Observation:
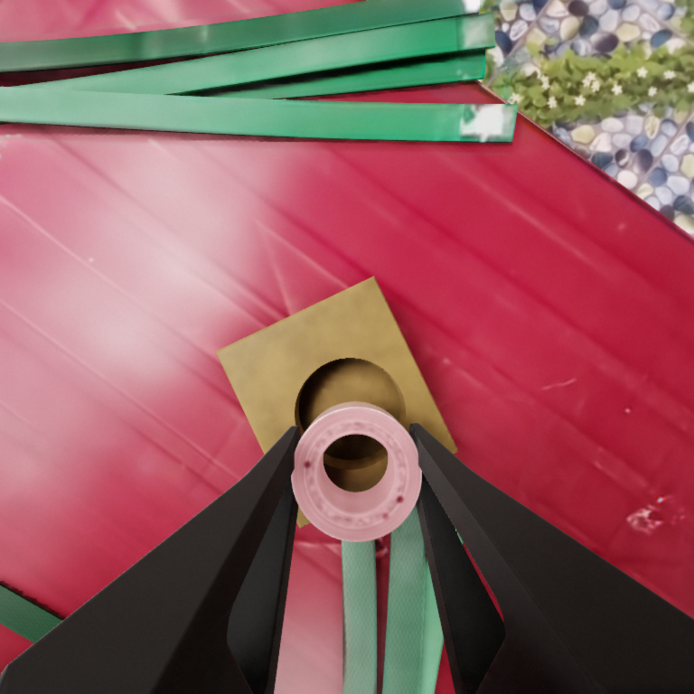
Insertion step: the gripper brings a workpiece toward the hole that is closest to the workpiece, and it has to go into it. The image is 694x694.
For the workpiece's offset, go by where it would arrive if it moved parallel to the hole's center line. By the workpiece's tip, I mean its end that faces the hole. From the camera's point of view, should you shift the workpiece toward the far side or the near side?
The near side
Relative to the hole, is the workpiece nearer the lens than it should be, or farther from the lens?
Farther
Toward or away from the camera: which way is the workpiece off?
Away from the camera
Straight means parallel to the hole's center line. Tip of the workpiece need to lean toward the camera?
Yes
